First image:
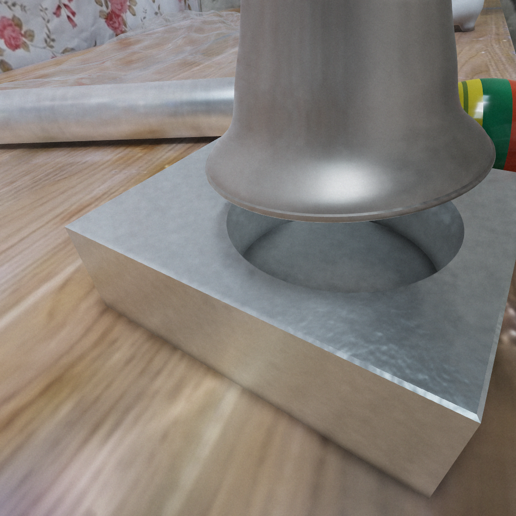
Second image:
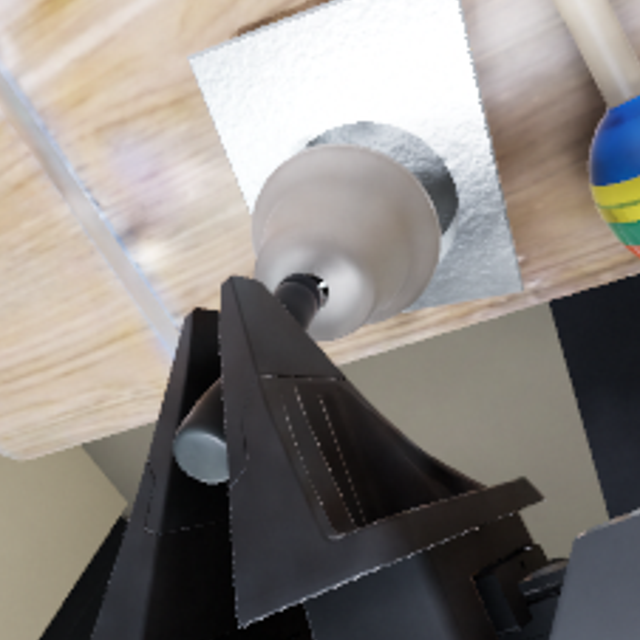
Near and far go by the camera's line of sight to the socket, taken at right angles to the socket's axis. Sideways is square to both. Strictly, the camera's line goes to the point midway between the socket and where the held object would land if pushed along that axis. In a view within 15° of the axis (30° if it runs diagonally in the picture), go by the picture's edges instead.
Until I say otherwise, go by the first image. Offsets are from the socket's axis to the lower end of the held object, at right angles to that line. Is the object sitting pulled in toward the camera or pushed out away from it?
Pulled in toward the camera, 6 mm.
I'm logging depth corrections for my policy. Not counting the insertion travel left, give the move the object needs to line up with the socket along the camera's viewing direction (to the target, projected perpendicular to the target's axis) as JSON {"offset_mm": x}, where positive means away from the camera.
{"offset_mm": 6}
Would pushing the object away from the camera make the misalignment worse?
No
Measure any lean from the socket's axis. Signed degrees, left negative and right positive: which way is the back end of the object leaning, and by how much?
-4°
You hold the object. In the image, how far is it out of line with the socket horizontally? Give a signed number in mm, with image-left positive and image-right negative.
+1 mm
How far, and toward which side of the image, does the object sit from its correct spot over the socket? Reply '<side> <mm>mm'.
left 1mm
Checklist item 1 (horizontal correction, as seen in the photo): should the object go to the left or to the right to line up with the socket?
Right
